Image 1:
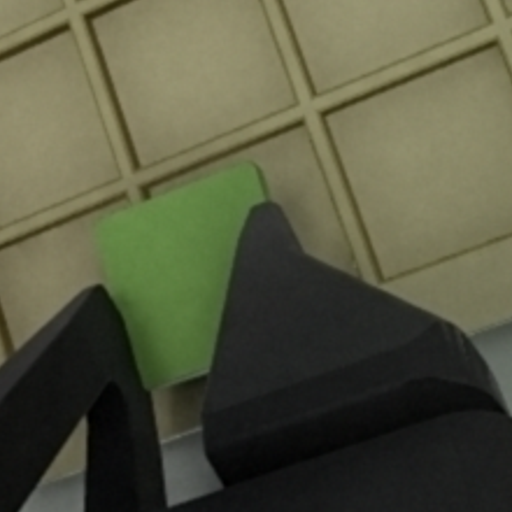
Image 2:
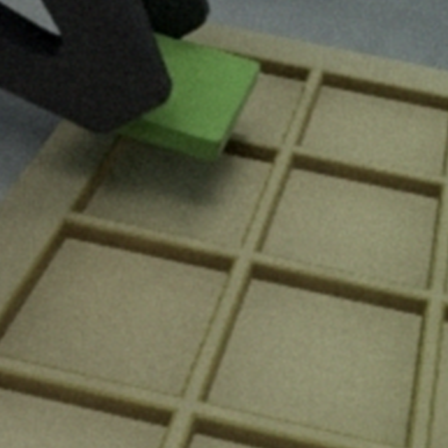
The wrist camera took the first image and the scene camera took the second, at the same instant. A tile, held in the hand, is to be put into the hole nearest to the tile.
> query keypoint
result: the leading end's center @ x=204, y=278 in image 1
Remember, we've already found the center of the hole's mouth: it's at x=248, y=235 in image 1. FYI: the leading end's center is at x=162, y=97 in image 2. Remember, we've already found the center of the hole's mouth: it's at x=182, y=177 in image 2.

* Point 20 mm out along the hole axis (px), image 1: x=205, y=226
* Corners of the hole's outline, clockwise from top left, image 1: x=140, y=186, x=302, y=119, x=363, y=287, x=194, y=349
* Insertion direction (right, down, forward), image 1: [0.31, 0.06, 0.95]
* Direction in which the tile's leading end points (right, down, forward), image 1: [0.33, 0.15, 0.93]
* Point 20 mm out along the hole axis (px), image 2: x=187, y=69
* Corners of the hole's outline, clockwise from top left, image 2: x=132, y=118, x=278, y=149, x=239, y=246, x=72, y=209
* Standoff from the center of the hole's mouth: 1.10 cm
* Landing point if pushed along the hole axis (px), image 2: x=161, y=154
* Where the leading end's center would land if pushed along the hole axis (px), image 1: x=228, y=280

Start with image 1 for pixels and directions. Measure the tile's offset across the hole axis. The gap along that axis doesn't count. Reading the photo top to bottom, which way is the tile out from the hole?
Toward the bottom

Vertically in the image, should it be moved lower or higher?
Higher

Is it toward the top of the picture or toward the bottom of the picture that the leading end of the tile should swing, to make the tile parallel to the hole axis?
Up

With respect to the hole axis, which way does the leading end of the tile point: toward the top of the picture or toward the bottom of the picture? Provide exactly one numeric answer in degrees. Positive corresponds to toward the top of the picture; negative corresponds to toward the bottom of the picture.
-5

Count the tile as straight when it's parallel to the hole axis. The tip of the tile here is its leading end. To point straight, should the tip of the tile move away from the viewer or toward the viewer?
away

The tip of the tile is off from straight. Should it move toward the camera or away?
away

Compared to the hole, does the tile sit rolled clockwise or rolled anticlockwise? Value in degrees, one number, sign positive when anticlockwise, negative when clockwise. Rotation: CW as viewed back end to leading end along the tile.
-1

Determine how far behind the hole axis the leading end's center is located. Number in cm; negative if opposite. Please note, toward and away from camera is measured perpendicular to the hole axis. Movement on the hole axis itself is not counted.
+0.20

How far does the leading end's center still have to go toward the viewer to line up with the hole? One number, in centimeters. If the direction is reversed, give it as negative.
+0.20

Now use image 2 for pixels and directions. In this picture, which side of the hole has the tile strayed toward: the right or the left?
It has strayed toward the left.

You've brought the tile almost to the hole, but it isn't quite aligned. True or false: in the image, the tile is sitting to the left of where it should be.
True

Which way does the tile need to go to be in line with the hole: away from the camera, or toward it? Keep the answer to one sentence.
It needs to go toward the camera.

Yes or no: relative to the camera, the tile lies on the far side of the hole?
Yes
